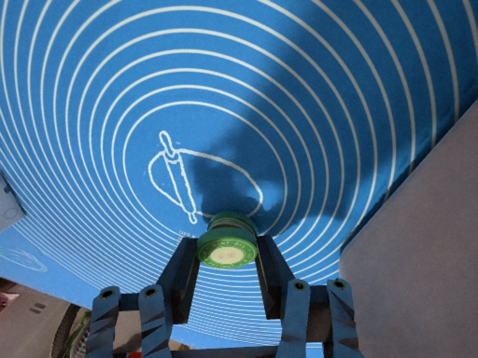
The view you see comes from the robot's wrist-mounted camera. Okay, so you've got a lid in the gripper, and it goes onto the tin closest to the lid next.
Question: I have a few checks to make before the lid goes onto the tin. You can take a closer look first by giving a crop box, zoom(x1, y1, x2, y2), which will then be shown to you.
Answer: zoom(150, 180, 270, 300)
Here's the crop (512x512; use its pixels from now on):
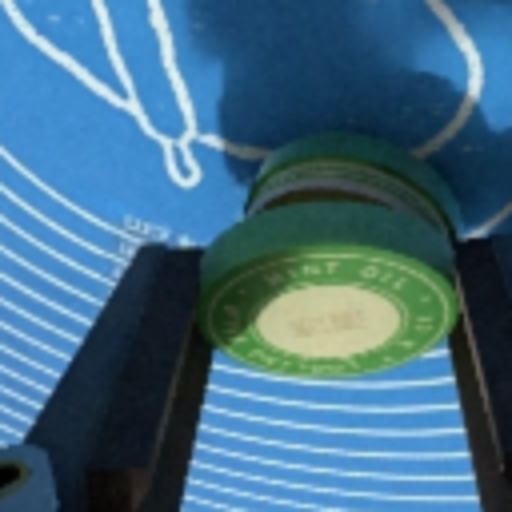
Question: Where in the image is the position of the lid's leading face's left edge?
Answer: (198, 268)
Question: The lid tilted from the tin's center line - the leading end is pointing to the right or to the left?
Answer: left
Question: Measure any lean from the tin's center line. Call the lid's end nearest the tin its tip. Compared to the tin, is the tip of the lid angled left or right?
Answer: Left.
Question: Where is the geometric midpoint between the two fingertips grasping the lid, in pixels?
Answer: (330, 292)
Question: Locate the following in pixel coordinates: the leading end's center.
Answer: (328, 276)
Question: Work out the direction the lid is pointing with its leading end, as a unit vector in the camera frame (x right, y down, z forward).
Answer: [-0.04, -0.66, 0.75]
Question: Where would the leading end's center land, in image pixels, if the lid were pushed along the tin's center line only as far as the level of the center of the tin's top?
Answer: (342, 232)
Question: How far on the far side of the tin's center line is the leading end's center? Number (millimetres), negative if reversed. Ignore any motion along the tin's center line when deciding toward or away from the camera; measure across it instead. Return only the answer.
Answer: -8.1
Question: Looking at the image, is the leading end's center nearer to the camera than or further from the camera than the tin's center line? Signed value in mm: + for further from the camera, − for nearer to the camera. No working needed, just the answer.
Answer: -8.1
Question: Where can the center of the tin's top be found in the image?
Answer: (342, 261)
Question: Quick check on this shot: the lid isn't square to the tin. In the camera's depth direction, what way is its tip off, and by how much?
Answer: Toward the camera, 6°
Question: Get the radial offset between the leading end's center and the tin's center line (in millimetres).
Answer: 8.3 mm
